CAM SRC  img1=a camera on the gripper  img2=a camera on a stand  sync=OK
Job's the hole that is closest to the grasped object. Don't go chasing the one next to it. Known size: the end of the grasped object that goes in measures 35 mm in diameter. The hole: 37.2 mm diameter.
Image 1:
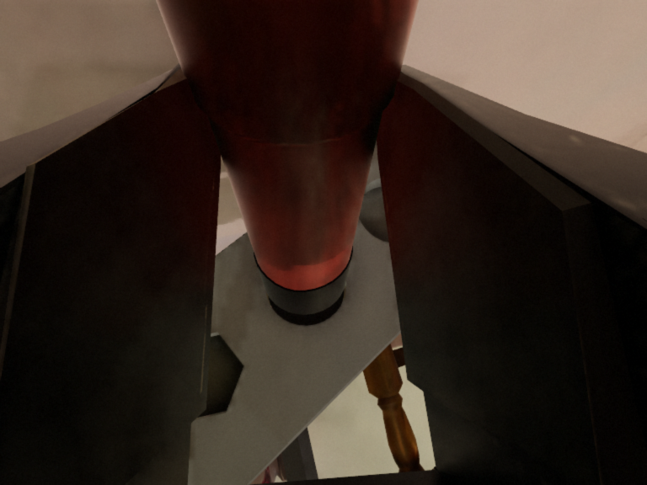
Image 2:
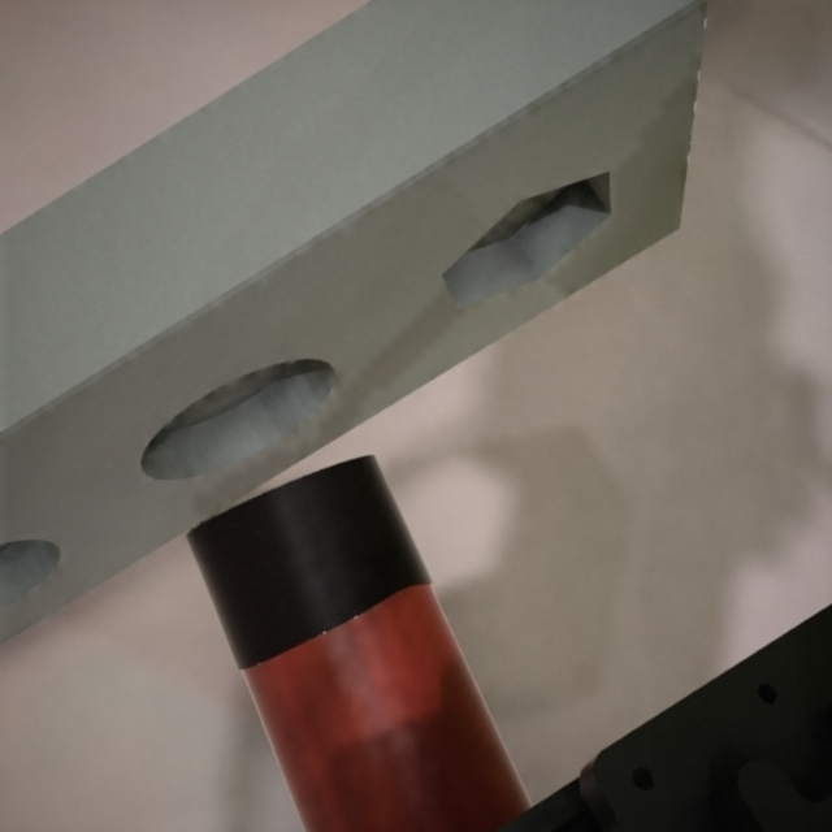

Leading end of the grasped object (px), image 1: (304, 275)
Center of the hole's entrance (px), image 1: (306, 284)
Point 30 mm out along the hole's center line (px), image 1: (305, 265)
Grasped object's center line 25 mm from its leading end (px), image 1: (303, 243)
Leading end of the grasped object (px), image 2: (281, 494)
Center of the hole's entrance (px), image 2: (240, 421)
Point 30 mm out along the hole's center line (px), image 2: (321, 570)
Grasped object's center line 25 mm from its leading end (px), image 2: (338, 630)
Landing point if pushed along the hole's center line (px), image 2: (241, 422)
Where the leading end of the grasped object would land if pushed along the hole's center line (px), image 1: (305, 283)
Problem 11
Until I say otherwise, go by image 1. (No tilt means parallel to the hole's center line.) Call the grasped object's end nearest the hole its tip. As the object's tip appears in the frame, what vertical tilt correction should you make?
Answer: Tip tilted up
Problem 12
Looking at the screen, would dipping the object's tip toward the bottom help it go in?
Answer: No
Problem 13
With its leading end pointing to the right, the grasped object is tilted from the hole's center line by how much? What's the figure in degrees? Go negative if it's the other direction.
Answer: 1
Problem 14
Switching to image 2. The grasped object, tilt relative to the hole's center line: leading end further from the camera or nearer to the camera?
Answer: Nearer
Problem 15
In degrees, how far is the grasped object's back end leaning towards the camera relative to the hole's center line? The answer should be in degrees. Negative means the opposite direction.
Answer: -11
